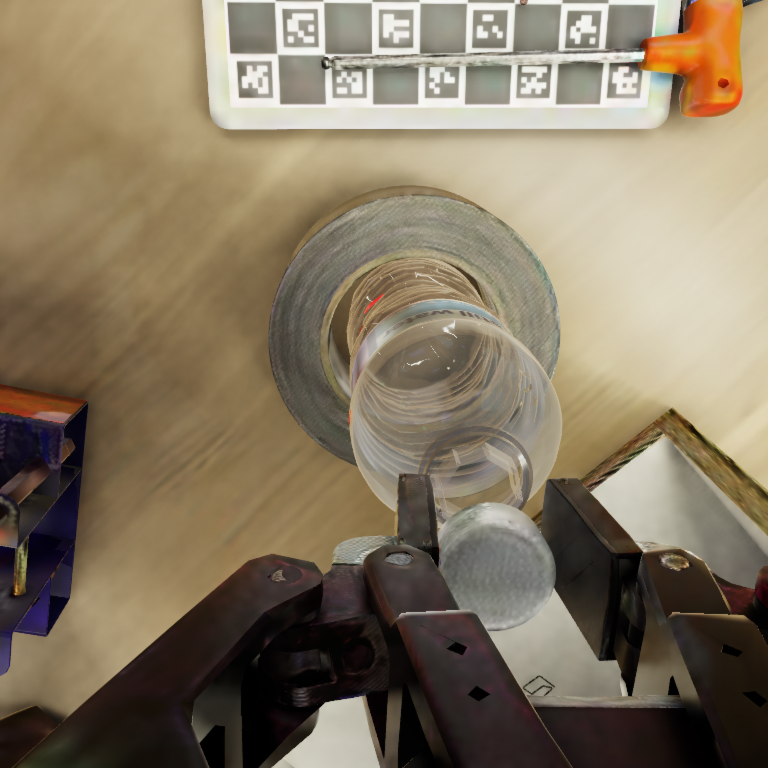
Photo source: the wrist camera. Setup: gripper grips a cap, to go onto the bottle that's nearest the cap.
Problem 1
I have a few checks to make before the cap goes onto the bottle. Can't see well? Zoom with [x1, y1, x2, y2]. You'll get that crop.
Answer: [390, 390, 610, 610]
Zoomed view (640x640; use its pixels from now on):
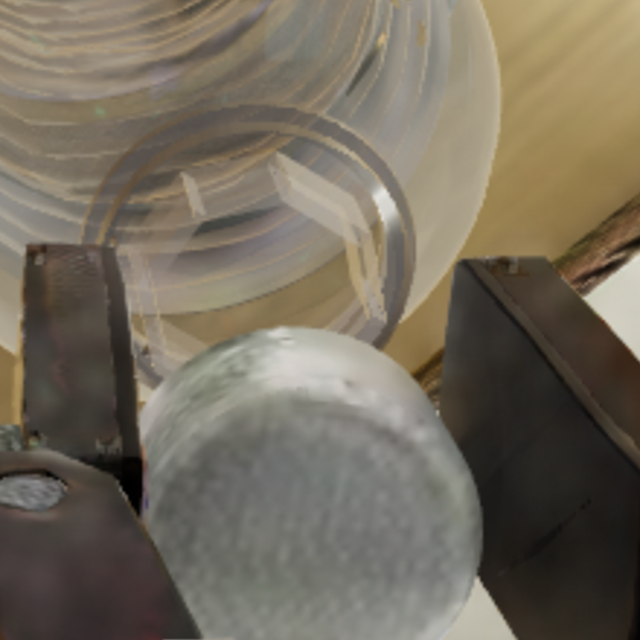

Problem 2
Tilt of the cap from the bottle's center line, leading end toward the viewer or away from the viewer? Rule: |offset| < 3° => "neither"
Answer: neither

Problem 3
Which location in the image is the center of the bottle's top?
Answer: (260,304)

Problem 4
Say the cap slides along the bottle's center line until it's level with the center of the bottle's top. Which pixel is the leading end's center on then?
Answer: (249,370)

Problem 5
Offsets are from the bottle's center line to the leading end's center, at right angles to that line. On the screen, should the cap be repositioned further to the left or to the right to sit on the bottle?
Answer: It should be repositioned further to the right.

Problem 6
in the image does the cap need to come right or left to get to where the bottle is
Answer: right

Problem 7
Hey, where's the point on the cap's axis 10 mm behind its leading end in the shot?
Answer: (310,553)

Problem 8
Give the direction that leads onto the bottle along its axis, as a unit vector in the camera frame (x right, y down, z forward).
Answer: [-0.04, -0.32, 0.95]

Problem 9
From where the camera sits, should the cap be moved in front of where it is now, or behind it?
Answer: in front

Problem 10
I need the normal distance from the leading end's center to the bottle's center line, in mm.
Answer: 6 mm
